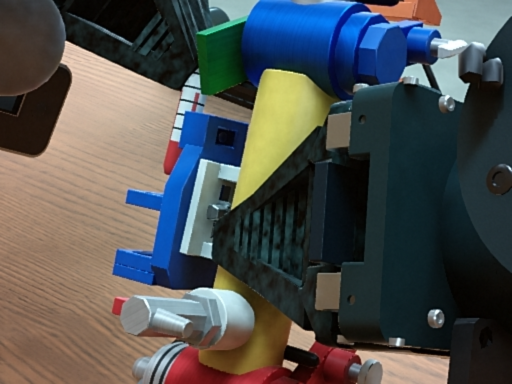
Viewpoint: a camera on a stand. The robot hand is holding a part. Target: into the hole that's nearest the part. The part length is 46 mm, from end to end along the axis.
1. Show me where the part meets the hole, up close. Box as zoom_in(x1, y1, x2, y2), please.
zoom_in(80, 60, 260, 240)
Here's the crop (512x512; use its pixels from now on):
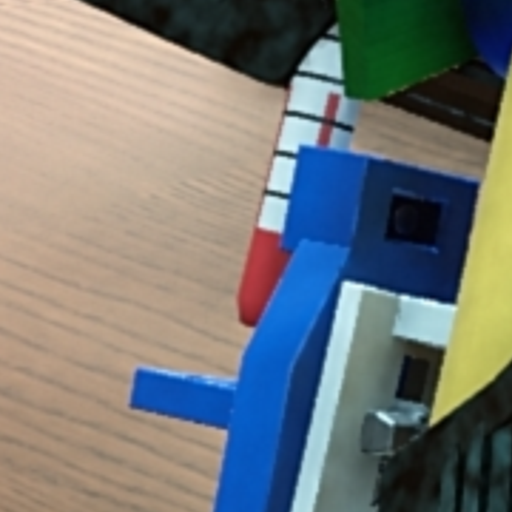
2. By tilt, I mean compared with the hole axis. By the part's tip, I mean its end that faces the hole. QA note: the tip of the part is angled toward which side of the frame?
Left
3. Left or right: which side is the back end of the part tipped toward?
Right
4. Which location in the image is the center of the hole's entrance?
(223, 383)
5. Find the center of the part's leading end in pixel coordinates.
(266, 331)
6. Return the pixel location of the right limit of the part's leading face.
(296, 338)
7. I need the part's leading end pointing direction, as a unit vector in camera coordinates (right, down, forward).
[-0.24, 0.97, -0.02]
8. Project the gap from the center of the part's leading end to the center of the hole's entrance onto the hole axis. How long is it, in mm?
7.2 mm
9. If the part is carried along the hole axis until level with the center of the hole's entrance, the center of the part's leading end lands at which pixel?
(254, 388)
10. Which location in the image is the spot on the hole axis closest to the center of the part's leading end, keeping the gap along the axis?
(235, 325)
